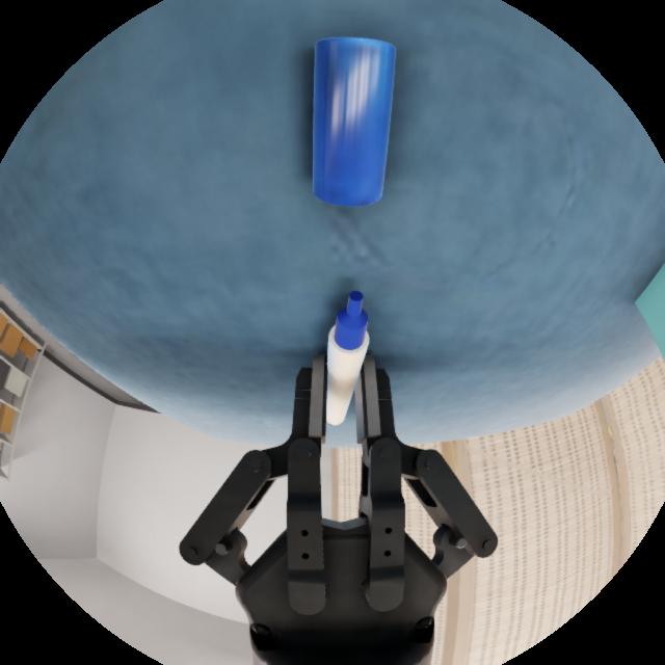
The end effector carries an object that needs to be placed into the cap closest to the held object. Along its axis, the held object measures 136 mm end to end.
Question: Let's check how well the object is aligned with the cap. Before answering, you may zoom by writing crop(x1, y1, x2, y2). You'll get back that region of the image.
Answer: crop(230, 130, 500, 400)
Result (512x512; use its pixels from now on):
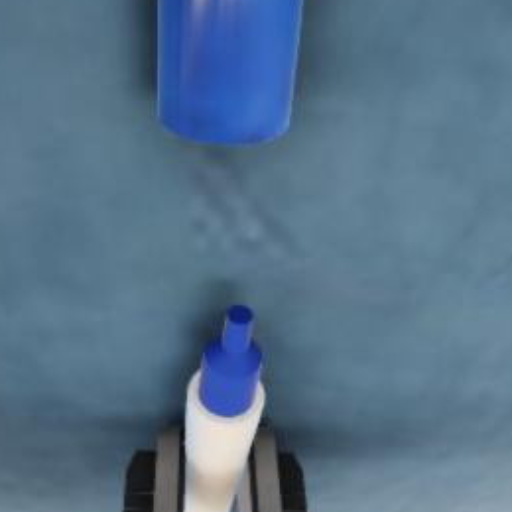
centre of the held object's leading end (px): (240, 314)
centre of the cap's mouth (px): (223, 115)
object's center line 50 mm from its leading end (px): (215, 455)
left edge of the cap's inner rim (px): (162, 112)
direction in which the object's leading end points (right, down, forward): [0.04, -0.55, -0.83]
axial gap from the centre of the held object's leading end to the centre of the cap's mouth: 31.9 mm
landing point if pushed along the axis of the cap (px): (264, 120)
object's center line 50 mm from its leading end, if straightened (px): (219, 456)
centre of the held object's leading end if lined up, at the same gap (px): (211, 310)
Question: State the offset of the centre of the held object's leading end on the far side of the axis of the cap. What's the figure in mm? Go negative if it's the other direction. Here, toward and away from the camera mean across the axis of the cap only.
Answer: -0.2
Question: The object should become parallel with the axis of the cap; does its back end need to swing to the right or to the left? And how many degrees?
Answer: right, 1°
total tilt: 1°
